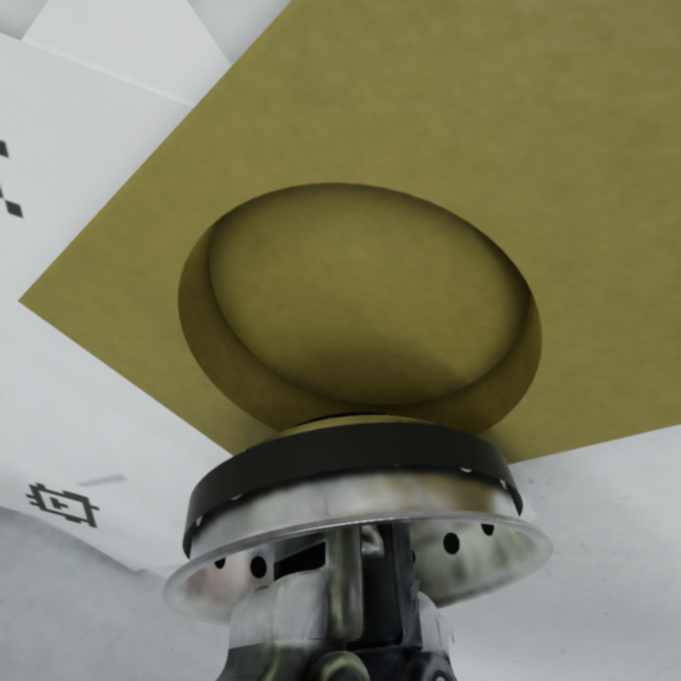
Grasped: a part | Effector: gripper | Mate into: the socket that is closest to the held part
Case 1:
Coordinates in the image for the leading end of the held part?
[345, 455]
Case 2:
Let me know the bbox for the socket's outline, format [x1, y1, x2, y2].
[179, 183, 540, 455]
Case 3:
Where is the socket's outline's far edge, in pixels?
[331, 449]
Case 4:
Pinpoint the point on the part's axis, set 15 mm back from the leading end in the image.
[352, 512]
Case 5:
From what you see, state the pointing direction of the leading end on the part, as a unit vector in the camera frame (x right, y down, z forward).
[-0.10, -0.75, 0.65]
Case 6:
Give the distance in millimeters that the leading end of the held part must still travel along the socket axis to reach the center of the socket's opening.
7.6 mm
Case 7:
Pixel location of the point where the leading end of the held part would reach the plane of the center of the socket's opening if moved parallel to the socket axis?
[350, 431]
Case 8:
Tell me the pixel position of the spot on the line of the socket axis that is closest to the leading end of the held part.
[344, 378]
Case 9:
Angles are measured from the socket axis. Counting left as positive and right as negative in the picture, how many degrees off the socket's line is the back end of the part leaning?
-16.8°
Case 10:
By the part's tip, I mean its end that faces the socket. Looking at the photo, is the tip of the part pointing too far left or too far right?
It's pointing too far left.
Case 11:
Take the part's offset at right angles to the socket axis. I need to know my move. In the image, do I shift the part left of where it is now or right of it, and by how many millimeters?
Left of it, 4.2 mm
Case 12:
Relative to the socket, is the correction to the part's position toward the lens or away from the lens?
Toward the lens
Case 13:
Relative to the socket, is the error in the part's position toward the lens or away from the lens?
Away from the lens
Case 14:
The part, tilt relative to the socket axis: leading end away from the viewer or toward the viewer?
toward
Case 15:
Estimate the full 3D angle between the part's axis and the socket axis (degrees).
17.2°
